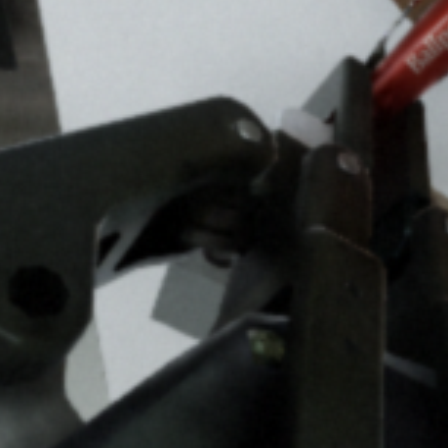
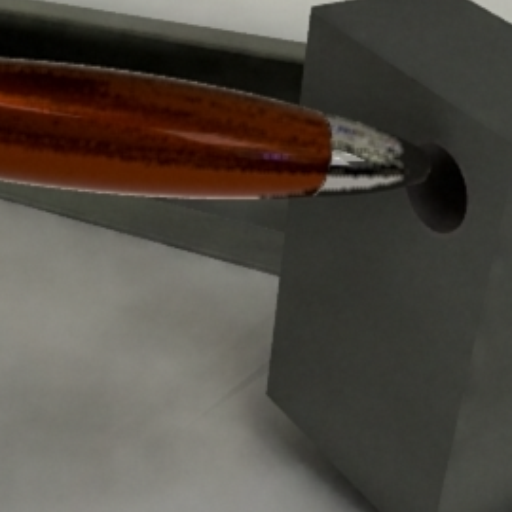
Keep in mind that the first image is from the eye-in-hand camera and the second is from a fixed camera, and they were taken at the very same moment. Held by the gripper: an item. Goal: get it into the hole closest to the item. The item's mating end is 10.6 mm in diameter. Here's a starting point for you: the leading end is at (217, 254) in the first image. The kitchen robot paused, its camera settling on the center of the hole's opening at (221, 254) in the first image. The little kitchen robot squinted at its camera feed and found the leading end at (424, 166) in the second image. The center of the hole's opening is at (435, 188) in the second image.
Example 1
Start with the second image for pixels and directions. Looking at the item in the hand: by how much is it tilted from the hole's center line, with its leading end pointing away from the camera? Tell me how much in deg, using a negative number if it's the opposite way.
-6
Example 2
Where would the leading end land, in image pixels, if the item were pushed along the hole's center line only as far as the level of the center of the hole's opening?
(444, 160)
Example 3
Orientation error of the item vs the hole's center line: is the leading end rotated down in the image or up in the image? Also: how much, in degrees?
20° down
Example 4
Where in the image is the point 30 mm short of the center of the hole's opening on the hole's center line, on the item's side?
(234, 251)
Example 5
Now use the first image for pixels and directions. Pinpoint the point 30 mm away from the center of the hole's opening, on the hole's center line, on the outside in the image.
(252, 177)
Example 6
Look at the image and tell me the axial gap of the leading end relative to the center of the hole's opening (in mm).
3.3
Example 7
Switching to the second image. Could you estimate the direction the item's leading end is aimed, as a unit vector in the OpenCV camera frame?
[0.87, 0.09, 0.49]
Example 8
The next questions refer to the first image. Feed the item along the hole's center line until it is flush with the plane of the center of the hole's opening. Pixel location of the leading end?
(214, 262)
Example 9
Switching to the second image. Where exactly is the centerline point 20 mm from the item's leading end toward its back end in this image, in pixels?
(274, 149)
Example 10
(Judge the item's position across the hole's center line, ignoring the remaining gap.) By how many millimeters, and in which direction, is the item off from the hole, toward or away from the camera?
3.4 mm toward the camera
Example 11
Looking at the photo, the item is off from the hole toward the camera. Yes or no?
Yes
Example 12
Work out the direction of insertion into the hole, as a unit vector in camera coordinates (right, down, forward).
[0.76, -0.23, 0.61]
